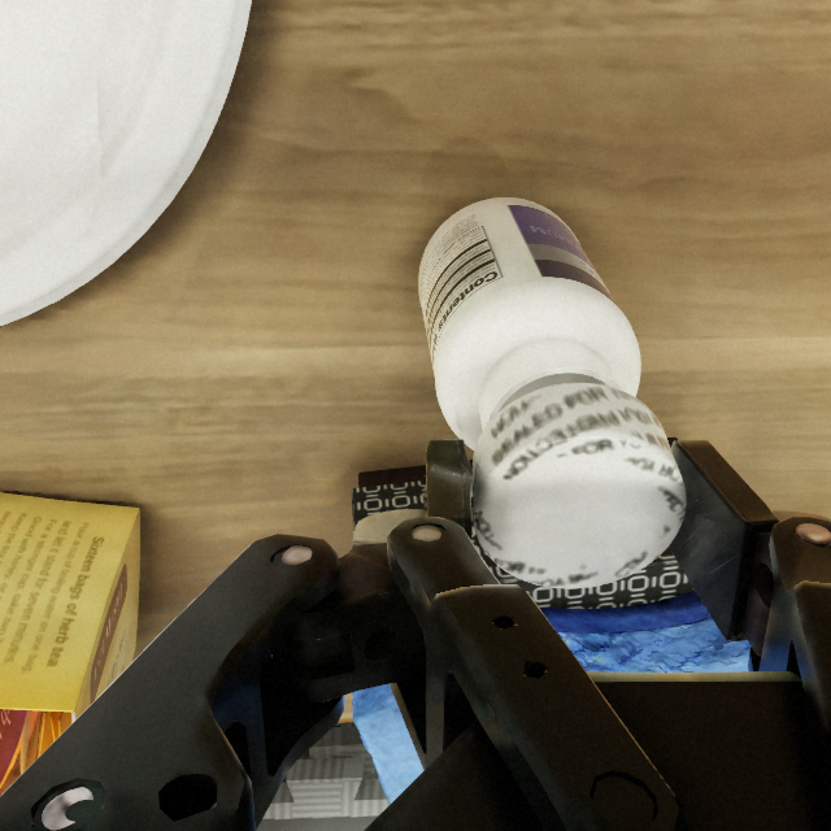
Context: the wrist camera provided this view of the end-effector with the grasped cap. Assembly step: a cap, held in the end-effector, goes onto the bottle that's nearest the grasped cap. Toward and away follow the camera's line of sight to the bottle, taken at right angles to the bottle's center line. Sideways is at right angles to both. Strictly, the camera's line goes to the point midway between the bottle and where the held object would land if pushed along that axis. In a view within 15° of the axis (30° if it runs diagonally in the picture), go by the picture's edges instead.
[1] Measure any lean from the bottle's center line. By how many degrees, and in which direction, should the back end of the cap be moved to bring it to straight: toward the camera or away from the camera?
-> 4°, toward the camera

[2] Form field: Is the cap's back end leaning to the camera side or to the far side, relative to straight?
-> The back end leans 4° to the far side.

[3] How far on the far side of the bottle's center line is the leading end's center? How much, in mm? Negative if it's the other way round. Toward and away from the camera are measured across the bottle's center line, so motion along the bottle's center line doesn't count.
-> 0

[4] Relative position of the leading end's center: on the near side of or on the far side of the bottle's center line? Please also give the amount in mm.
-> 0 mm

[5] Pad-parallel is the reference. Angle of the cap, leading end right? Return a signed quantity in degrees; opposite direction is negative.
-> 0
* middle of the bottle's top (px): (559, 433)
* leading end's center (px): (568, 457)
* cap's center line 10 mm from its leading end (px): (576, 492)
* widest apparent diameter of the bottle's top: 153 px
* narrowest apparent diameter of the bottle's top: 123 px
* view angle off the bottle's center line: 36°
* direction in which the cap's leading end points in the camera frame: [-0.01, -0.62, 0.79]
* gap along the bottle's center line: 8 mm
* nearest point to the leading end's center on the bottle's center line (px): (568, 456)
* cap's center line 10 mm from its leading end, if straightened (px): (580, 488)
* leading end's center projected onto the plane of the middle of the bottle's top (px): (560, 434)
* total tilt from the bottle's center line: 6°
